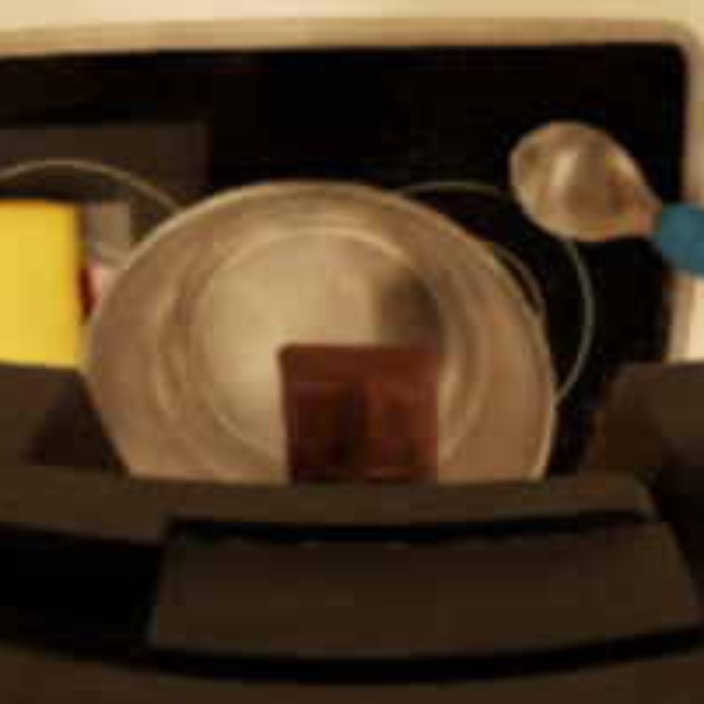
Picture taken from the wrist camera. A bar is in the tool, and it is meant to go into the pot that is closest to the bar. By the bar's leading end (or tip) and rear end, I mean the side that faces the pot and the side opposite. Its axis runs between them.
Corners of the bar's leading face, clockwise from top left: x=276, y=342, x=439, y=344, x=436, y=605, x=297, y=600
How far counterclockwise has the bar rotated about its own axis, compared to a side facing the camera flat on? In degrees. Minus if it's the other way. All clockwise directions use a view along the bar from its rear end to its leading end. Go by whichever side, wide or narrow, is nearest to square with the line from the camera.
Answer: 11
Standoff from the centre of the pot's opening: 13 mm
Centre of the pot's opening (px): x=314, y=430
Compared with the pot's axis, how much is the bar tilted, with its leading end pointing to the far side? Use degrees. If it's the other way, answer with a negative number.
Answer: 4
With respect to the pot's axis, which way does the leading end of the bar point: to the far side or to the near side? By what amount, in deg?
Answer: Far side, 4°
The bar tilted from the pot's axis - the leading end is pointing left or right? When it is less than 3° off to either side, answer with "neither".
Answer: Right
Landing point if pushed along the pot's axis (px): x=360, y=458
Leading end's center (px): x=361, y=487
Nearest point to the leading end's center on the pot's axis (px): x=312, y=458
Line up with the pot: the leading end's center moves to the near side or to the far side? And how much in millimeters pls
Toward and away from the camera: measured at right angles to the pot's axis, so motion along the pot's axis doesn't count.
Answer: Near side, 8 mm
